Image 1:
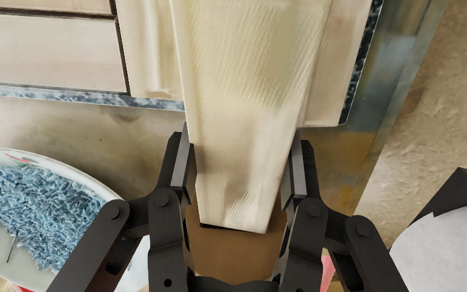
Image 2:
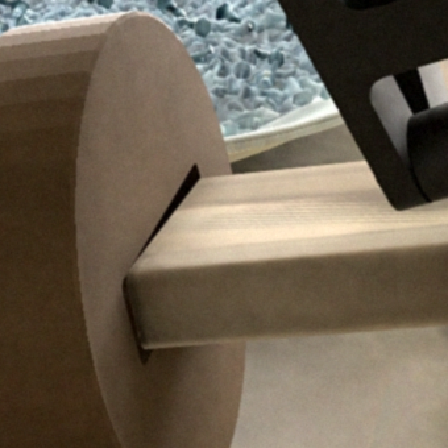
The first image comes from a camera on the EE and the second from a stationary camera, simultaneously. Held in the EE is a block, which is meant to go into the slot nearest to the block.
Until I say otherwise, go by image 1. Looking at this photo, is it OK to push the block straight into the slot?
Not yet. Roll the block 5° counterclockwise, as seen from its back end. Then slide it straight in.

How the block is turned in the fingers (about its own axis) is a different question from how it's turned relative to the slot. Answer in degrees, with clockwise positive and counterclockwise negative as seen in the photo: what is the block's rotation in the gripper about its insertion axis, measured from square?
+6°

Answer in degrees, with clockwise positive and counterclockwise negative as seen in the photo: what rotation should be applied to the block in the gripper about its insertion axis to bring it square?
-6°
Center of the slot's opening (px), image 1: (234, 220)
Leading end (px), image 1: (233, 219)
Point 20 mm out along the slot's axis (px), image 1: (235, 205)
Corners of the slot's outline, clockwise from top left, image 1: (202, 207), (268, 213), (268, 233), (198, 227)
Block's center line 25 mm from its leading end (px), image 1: (235, 201)
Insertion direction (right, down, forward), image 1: [-0.04, 0.69, 0.73]
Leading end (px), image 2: (172, 259)
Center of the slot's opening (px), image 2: (171, 259)
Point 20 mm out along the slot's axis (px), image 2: (281, 249)
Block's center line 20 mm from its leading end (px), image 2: (283, 248)
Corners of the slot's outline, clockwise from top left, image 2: (196, 159), (215, 236), (142, 369), (120, 284)
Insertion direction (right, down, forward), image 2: [-0.94, 0.09, 0.32]
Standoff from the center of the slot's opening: 0.2 mm
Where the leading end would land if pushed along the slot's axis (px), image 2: (172, 259)
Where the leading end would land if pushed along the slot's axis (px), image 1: (233, 219)
